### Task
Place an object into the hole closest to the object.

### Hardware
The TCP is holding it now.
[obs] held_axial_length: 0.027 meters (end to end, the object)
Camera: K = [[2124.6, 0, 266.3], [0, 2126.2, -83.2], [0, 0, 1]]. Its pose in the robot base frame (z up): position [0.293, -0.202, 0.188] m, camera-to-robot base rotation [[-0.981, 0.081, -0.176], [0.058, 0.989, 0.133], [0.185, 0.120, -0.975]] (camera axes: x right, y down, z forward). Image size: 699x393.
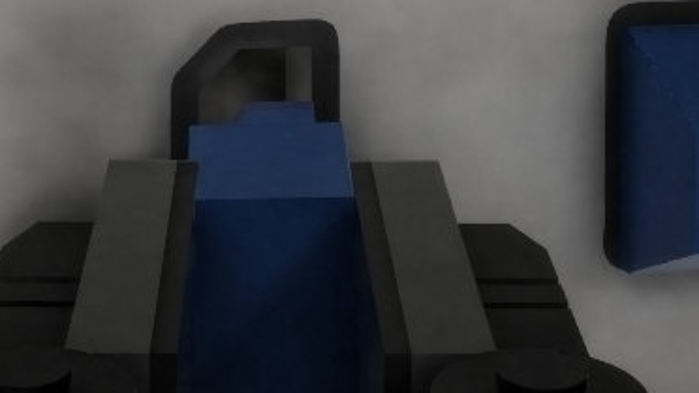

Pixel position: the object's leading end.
[267, 203]
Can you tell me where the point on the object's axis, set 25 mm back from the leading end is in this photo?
[271, 324]
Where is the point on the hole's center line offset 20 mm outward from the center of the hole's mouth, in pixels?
[303, 218]
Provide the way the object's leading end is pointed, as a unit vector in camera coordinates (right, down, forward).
[-0.01, -0.22, 0.98]
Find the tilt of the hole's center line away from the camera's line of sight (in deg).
17°
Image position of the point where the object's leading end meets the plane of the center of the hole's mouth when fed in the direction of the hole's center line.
[263, 198]
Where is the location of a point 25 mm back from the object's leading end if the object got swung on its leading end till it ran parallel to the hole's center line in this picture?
[331, 290]
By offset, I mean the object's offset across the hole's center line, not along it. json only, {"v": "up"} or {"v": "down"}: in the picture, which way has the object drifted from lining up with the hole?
{"v": "down"}
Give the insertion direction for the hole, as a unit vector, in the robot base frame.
[0.00, 0.00, -1.00]
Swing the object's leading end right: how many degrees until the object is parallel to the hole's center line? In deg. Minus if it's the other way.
-10
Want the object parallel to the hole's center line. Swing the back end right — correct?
Yes
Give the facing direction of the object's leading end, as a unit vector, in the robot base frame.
[-0.18, -0.09, -0.98]
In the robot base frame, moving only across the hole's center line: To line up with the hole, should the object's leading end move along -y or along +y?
-y
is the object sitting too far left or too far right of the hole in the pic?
too far right
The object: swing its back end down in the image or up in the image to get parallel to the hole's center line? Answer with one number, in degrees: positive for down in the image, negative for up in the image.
-6
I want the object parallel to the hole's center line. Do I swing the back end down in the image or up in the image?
Up
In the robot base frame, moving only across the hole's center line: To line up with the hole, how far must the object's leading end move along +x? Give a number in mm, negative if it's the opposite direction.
0.5
